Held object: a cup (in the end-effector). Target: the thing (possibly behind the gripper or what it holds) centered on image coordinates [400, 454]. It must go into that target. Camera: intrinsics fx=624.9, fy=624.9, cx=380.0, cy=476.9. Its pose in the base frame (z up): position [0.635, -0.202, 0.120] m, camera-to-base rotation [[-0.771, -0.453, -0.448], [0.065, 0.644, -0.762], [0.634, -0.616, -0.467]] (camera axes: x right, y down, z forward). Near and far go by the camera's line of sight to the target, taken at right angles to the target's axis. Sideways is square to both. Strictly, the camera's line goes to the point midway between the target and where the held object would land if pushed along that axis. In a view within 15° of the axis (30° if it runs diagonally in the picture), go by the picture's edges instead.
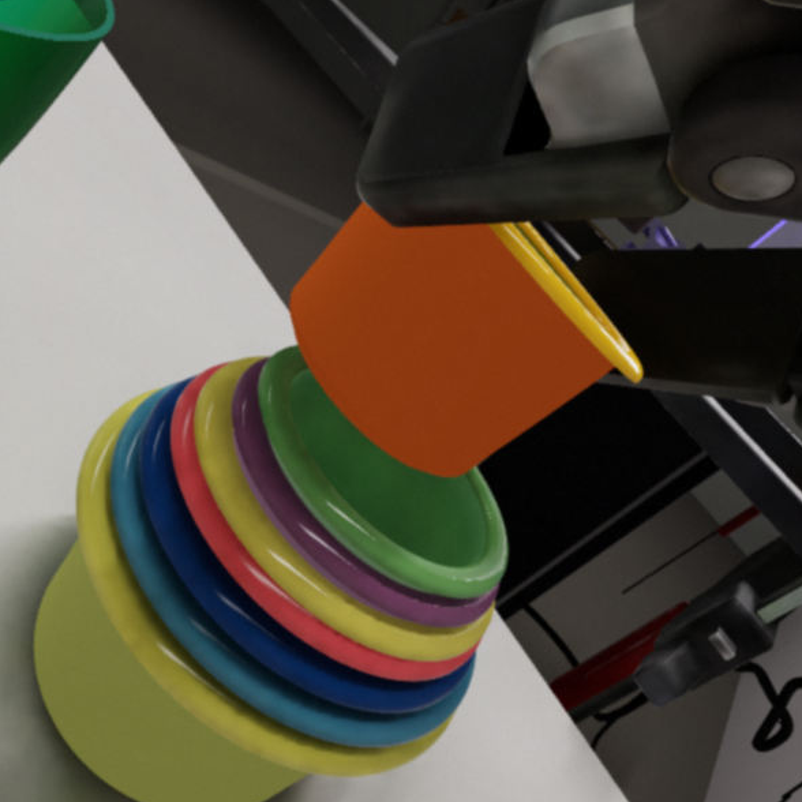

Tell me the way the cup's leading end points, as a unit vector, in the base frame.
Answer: [0.08, 0.00, -1.00]
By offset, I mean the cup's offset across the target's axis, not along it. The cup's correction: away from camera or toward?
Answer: Toward the camera.
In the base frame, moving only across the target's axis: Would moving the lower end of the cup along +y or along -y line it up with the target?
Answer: +y
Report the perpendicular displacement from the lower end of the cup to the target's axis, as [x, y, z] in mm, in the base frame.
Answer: [-9.4, 6.0, 0.0]
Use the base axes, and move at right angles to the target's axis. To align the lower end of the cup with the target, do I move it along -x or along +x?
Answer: -x
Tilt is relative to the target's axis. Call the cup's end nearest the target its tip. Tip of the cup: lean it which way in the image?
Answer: Right
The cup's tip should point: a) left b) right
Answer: b
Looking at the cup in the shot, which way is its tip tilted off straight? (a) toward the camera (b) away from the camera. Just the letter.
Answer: a
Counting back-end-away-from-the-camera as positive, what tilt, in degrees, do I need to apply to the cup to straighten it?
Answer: -2 degrees
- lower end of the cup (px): (377, 386)
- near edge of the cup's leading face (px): (338, 416)
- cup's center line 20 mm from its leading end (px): (464, 304)
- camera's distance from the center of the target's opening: 10.9 cm
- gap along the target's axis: 5.8 mm
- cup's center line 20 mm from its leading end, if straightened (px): (458, 298)
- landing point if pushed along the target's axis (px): (356, 408)
